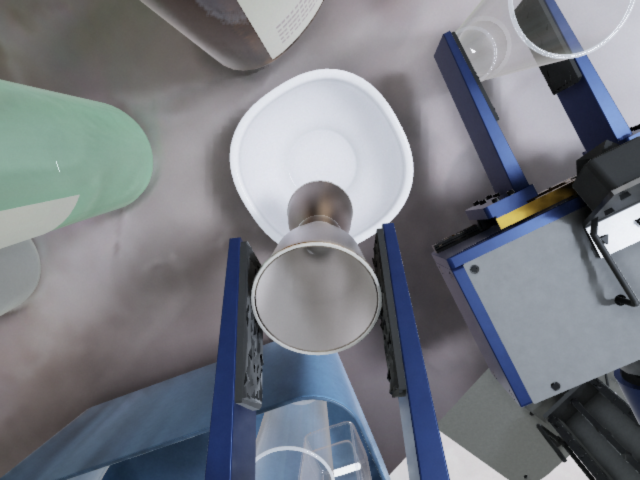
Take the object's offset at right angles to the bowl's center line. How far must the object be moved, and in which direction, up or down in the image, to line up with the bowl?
22.2 mm up
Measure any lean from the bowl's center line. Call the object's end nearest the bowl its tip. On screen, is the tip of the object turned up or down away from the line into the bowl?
up
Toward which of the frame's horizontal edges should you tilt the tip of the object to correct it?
Toward the bottom edge
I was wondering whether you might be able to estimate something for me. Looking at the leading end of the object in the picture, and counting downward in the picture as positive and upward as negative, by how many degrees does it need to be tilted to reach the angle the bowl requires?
+10°
